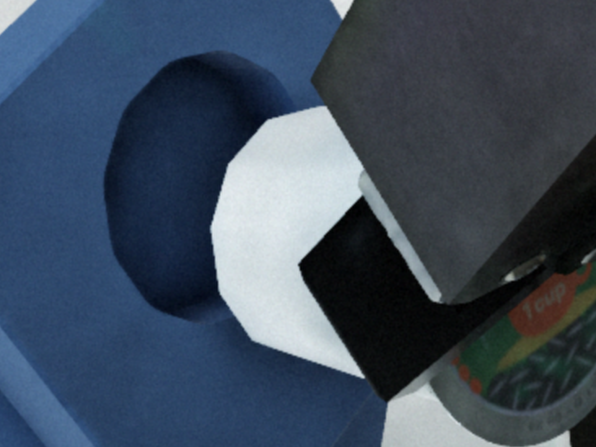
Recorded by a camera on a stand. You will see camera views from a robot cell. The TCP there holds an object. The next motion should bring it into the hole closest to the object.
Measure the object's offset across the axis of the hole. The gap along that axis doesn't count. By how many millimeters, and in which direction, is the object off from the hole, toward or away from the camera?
15.7 mm away from the camera
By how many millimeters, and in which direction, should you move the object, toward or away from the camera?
15.7 mm toward the camera
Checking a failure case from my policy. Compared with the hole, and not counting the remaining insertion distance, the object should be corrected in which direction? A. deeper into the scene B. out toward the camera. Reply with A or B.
B
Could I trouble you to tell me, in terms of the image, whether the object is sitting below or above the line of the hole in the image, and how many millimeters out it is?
Below, 5.2 mm
